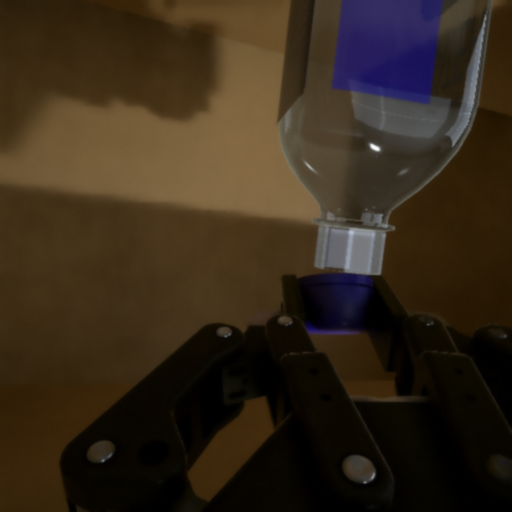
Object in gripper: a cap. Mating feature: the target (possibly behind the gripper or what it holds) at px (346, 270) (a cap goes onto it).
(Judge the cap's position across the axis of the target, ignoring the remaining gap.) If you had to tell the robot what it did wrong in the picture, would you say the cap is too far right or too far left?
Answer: I'd say it's too far left.

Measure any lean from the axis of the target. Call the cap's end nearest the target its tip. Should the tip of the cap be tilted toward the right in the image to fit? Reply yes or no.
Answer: yes

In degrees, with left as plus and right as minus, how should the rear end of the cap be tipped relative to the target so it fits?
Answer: +9°

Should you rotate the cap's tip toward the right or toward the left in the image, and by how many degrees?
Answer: Toward the right, 9°

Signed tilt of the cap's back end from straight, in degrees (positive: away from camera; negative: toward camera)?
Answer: -16°

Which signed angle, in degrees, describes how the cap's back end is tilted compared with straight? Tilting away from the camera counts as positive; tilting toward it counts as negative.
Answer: -16°

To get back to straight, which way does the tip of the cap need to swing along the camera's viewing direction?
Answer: Toward the camera
